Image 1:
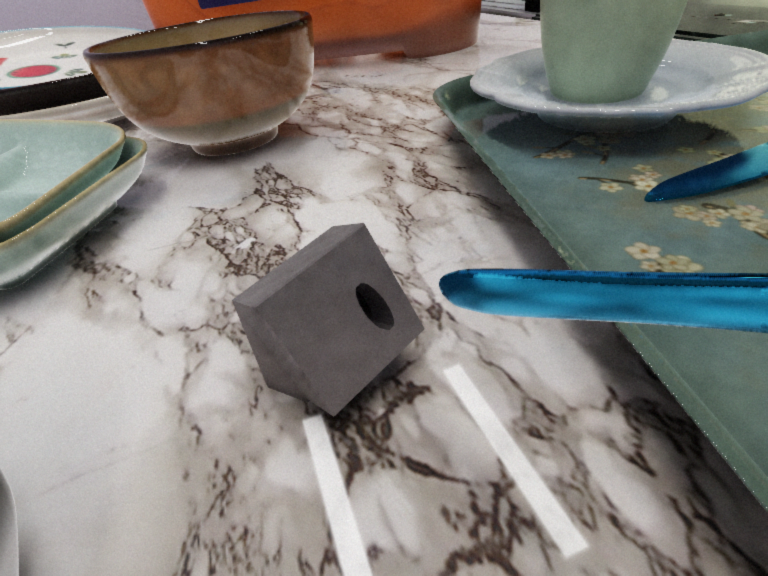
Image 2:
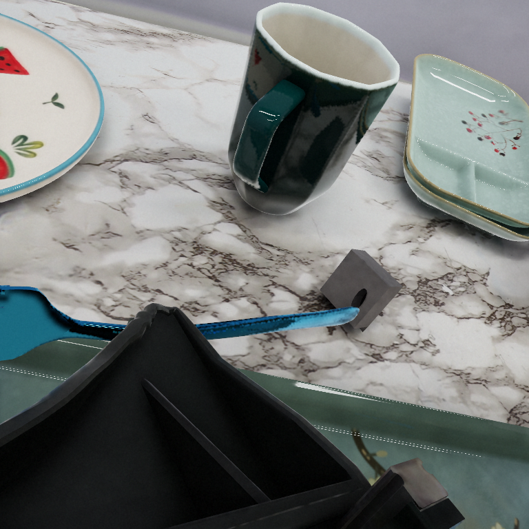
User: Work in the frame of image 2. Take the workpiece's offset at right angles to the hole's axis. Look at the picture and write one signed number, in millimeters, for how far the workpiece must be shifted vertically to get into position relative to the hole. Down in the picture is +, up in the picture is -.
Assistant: -8.0 mm
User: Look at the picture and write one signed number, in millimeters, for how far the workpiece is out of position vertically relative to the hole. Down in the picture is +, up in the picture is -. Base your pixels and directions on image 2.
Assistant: +8.0 mm
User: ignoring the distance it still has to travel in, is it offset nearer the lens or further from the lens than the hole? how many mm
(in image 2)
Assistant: nearer the lens, 6.0 mm
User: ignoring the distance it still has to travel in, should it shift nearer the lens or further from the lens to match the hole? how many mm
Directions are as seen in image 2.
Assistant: further from the lens, 6.0 mm
